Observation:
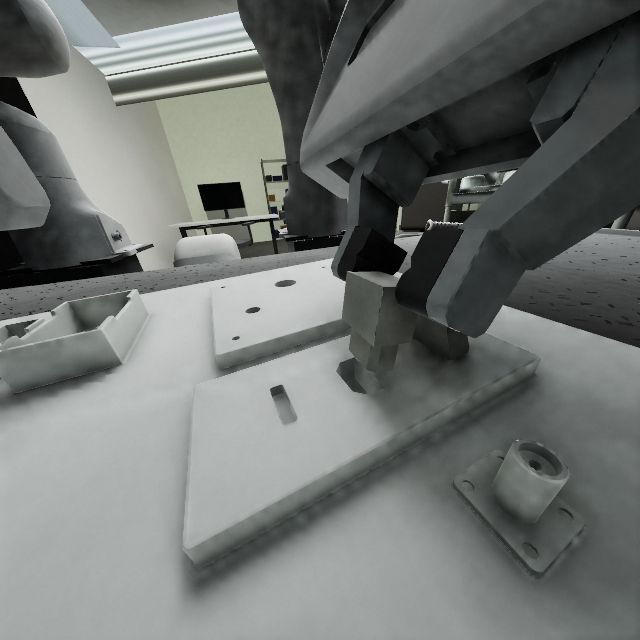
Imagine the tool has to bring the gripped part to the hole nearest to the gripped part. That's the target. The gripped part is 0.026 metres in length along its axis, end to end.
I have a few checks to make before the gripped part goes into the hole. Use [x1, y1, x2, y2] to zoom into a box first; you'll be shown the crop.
[320, 270, 510, 460]
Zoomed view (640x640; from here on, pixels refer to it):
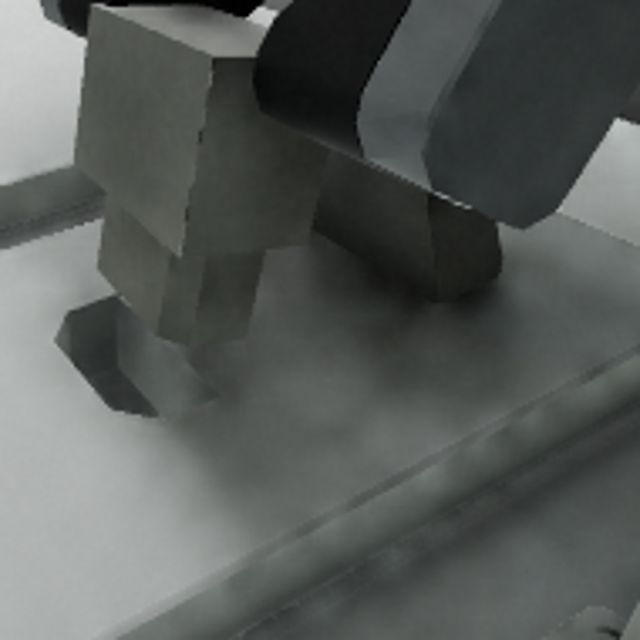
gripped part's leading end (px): [161, 295]
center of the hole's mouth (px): [122, 355]
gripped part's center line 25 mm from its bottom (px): [204, 41]
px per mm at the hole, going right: 9.7
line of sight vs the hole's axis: 48°
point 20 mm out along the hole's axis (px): [121, 188]
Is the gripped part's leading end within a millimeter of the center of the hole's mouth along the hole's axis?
no
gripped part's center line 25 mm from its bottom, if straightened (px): [166, 50]
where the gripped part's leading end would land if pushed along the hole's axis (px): [159, 364]
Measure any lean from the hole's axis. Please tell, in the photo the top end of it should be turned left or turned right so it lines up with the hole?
left
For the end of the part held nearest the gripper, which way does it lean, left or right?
right
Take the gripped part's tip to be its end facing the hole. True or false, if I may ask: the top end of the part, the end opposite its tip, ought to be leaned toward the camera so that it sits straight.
True
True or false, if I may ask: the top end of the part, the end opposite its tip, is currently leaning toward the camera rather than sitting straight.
False
